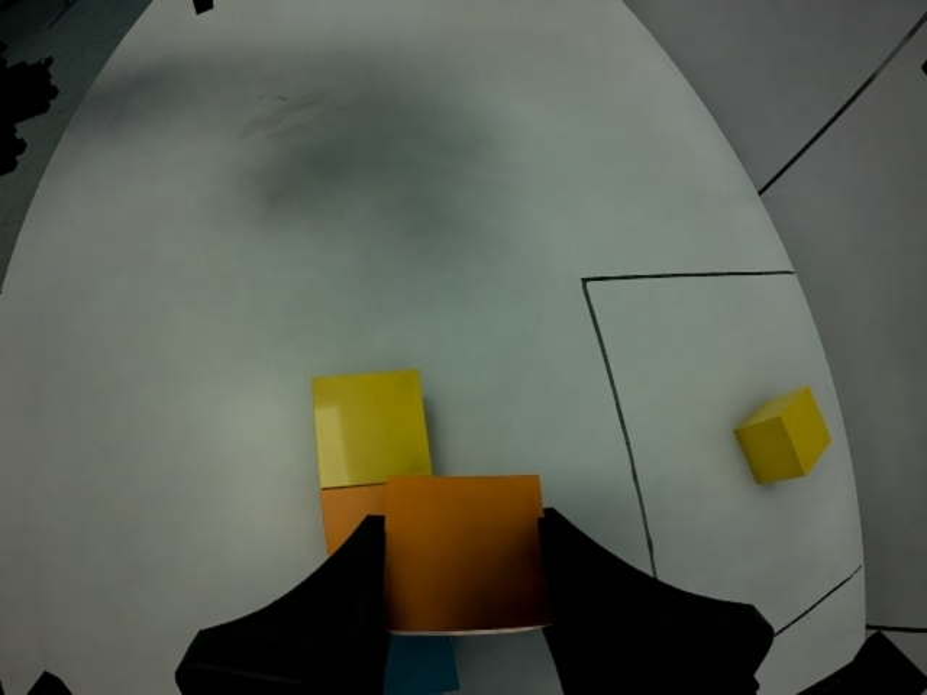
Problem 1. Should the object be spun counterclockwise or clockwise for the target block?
Counterclockwise
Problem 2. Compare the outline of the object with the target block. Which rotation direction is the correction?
Counterclockwise
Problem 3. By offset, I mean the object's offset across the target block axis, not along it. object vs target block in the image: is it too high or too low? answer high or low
low
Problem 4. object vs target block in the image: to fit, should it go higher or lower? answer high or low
high
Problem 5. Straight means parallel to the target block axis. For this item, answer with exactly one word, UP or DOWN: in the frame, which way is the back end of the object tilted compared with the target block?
UP
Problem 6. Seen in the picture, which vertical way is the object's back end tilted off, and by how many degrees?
Up, 19°
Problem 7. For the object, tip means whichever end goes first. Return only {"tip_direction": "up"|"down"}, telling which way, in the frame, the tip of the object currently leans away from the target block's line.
{"tip_direction": "down"}
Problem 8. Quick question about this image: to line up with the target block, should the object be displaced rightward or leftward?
It should be displaced leftward.
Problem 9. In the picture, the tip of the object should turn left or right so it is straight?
left
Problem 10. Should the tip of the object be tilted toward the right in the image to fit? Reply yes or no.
no
